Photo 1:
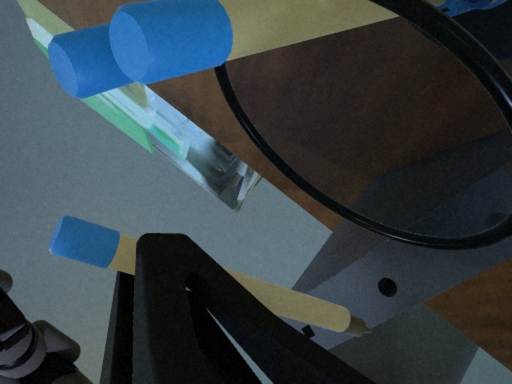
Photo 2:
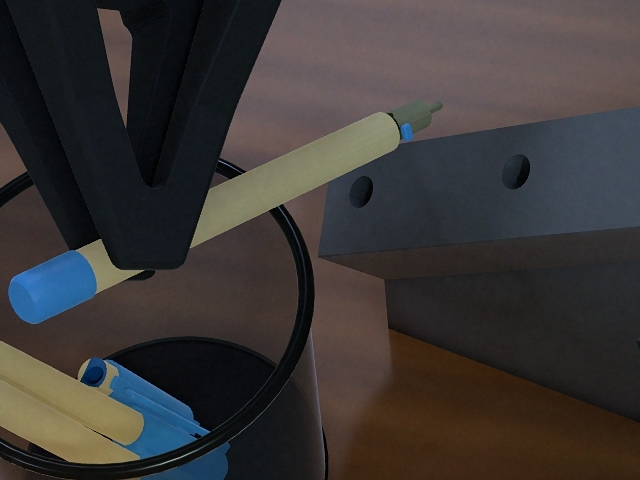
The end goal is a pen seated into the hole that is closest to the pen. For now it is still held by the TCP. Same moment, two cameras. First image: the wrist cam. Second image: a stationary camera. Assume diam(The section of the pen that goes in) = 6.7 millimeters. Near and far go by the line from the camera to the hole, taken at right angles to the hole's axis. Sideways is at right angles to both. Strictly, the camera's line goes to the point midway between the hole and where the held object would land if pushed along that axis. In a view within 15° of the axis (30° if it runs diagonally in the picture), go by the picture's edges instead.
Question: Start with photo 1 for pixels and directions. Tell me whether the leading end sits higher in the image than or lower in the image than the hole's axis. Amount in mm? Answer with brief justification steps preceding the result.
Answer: Leading end at (370, 331), hole at (387, 287)
Gap along the axis ≈ 28.1 mm
Pushed straight in, it lands at (396, 304)
Its miss has a component of 18.4 px down in the image
Scale that way ≈ 2.5 px/mm
Offset = 18.4 / 2.5 = 7.4 mm
Answer: Lower, 7.4 mm
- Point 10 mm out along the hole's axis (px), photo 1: (378, 295)
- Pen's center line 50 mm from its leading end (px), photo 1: (269, 300)
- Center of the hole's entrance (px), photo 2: (515, 171)
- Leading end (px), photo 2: (441, 103)
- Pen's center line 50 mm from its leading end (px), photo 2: (282, 178)
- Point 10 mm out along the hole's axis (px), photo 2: (487, 159)
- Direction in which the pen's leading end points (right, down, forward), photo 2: [0.70, -0.36, 0.62]
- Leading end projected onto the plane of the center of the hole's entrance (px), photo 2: (522, 140)
